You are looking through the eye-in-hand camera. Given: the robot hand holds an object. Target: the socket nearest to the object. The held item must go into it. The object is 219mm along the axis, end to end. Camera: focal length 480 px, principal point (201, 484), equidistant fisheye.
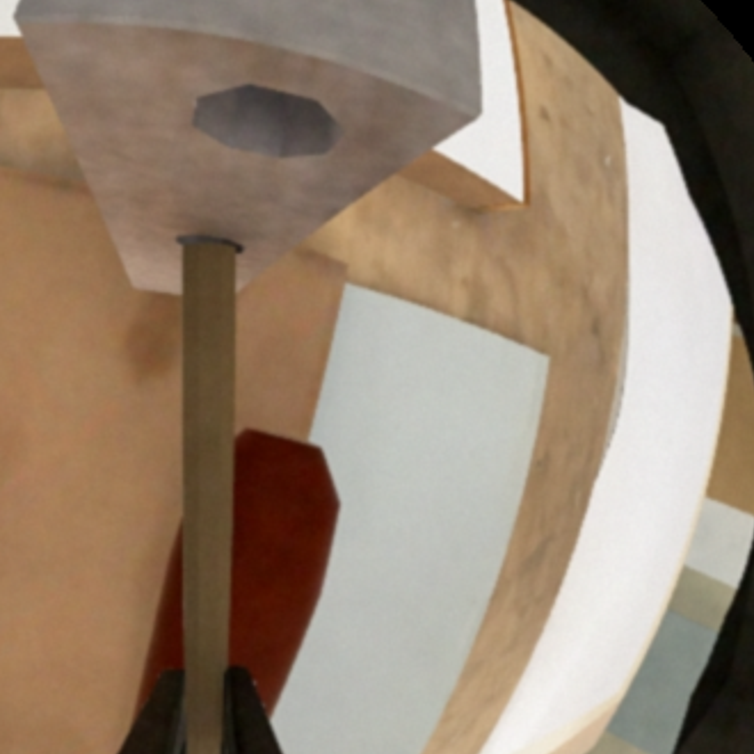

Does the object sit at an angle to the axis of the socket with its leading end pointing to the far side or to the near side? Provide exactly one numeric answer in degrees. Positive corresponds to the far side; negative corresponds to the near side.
-1
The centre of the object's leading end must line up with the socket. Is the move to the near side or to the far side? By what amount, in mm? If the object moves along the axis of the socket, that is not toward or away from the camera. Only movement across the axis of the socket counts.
far side, 7.1 mm
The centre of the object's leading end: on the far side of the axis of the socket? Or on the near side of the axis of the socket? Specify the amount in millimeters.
near side, 7.1 mm
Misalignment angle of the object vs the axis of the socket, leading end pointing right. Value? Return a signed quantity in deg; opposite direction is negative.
-9
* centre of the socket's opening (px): (210, 244)
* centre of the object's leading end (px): (208, 248)
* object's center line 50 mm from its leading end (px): (206, 538)
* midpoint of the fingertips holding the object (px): (205, 683)
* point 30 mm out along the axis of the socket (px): (184, 407)
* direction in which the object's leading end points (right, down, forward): [0.00, -0.96, -0.28]
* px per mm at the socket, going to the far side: 1.3
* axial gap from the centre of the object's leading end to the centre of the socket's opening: 2.5 mm
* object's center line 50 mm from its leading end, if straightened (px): (164, 537)
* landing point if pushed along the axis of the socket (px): (210, 234)
